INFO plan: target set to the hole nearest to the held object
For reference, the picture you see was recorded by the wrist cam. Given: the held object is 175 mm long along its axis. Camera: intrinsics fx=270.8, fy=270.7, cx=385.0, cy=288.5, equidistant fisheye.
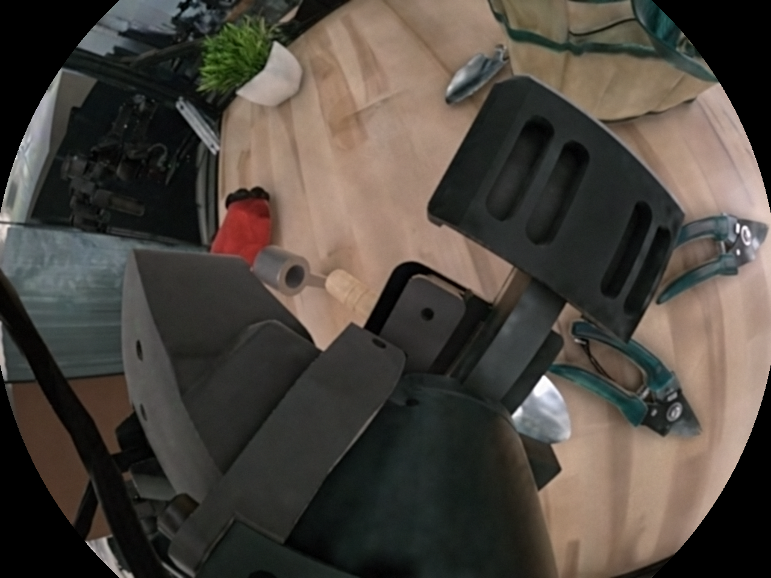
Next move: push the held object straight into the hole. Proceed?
No. Tilt the held object's back end 11° toward the top of the picture and 7° toward the viewer, pivoting on its leading end. Shift the held object 9.3 mm toward the bottom of the picture and 1.0 mm toward the viewer. Then push it straight in.
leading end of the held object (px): (332, 278)
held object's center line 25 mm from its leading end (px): (361, 299)
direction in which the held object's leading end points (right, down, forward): [-0.78, -0.52, 0.35]
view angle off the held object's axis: 59°
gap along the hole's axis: 30.4 mm
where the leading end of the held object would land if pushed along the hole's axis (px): (301, 265)
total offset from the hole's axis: 9.3 mm
